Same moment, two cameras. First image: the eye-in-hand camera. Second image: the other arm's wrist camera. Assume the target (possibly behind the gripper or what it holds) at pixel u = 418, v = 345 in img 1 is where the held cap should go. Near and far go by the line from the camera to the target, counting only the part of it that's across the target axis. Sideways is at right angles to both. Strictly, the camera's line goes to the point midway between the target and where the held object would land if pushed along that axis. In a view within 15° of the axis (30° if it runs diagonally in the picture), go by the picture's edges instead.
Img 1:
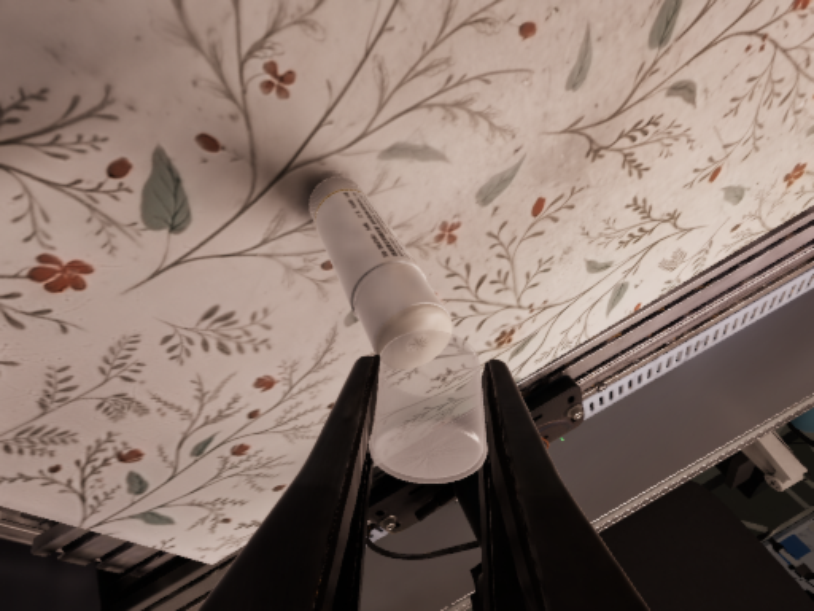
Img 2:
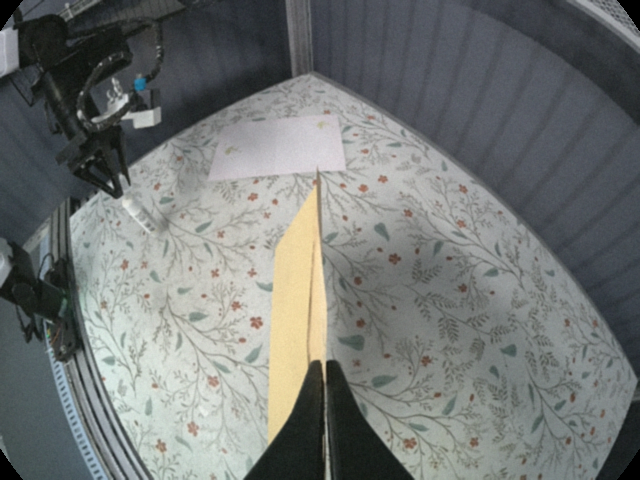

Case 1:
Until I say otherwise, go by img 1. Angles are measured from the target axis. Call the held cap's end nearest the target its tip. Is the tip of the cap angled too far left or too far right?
Too far right
